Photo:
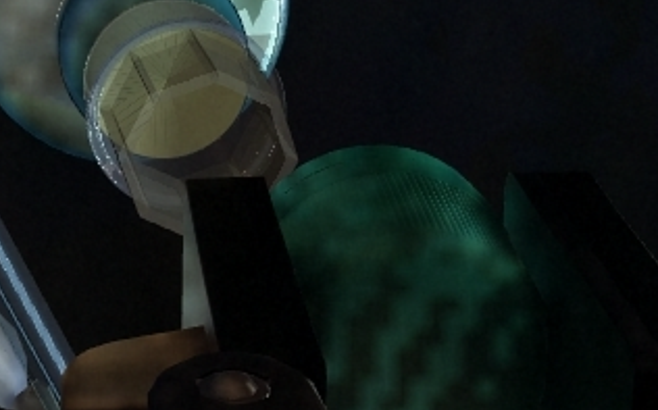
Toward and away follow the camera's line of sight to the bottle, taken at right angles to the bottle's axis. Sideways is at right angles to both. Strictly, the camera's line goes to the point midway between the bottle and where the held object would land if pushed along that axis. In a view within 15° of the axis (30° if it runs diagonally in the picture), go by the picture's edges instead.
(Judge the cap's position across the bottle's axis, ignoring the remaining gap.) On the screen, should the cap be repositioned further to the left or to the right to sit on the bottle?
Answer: It should be repositioned further to the left.

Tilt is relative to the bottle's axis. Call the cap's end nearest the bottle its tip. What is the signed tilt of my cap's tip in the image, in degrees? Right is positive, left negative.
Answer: 5°

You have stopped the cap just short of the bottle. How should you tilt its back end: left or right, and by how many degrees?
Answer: Right, 5°

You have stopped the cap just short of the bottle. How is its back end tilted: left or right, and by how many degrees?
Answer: Left, 5°
